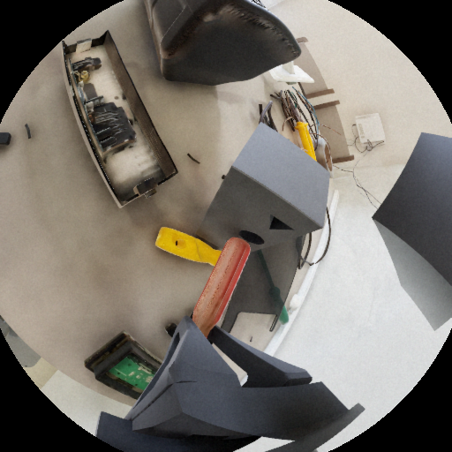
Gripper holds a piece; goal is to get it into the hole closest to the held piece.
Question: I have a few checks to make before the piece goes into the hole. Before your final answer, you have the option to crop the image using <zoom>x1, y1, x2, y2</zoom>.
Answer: <zoom>190, 220, 300, 330</zoom>
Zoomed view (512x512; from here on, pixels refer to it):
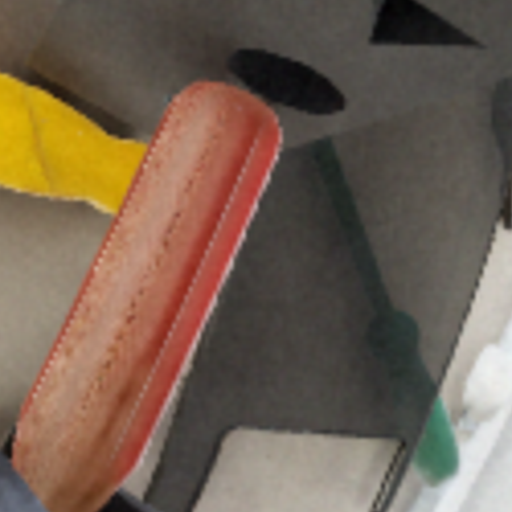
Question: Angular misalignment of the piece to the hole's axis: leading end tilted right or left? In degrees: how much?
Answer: 1 degree left
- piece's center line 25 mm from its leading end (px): [172, 241]
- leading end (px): [239, 93]
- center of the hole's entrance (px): [285, 83]
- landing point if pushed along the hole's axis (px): [248, 73]
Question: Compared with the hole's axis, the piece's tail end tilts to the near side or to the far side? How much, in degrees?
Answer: 0 degrees
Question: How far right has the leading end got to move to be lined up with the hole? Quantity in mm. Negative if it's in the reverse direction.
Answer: 5.9
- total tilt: 1 degree
